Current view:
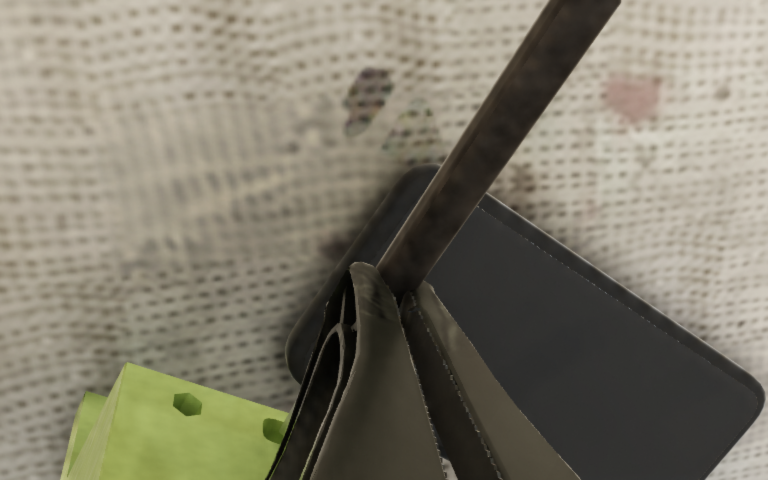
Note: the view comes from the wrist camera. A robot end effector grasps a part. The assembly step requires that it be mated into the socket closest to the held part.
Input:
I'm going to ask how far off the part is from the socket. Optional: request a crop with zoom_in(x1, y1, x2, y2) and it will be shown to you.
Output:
zoom_in(220, 380, 320, 480)
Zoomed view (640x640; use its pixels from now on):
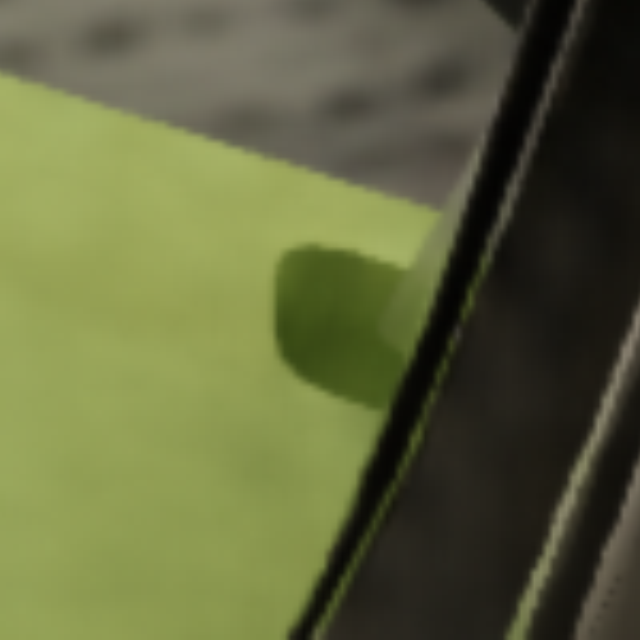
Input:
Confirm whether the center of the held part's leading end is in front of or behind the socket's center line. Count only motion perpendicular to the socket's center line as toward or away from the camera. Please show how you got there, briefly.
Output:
Leading end at [454, 342], socket at [387, 337]
Gap along the axis ≈ 3.2 mm
Pushed straight in, it lands at [412, 407]
Its miss has a component of 44.5 px toward the viewer
Scale that way ≈ 19.7 px/mm
Offset = 44.5 / 19.7 = 2.3 mm
So: in front
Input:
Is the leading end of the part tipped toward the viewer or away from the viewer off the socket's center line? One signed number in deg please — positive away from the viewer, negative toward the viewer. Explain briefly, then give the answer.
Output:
If it were straight, the part would be seen about 51° from end-on
It's seen about 38° from end-on
Its rear end leans 51 - 38 = 13° toward the viewer, so its leading end points away from the viewer
So: 13
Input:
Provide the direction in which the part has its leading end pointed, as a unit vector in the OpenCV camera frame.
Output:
[-0.43, 0.68, 0.60]
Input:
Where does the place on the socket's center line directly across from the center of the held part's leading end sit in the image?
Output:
[429, 273]
